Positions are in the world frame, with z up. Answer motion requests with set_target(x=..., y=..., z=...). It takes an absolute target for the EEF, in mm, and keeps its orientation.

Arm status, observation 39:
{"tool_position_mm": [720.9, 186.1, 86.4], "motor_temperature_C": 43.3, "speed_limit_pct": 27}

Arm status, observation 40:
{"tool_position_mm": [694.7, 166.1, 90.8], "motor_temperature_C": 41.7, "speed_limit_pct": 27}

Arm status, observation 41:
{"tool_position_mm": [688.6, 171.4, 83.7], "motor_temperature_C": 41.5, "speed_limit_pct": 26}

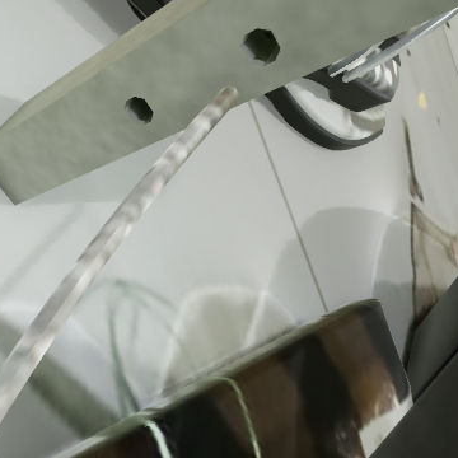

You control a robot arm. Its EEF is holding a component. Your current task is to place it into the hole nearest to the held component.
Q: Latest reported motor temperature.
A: 41.5 C

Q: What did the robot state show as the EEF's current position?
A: [688.6, 171.4, 83.7]

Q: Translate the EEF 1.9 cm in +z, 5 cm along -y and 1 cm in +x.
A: set_target(x=698.6, y=121.4, z=102.7)
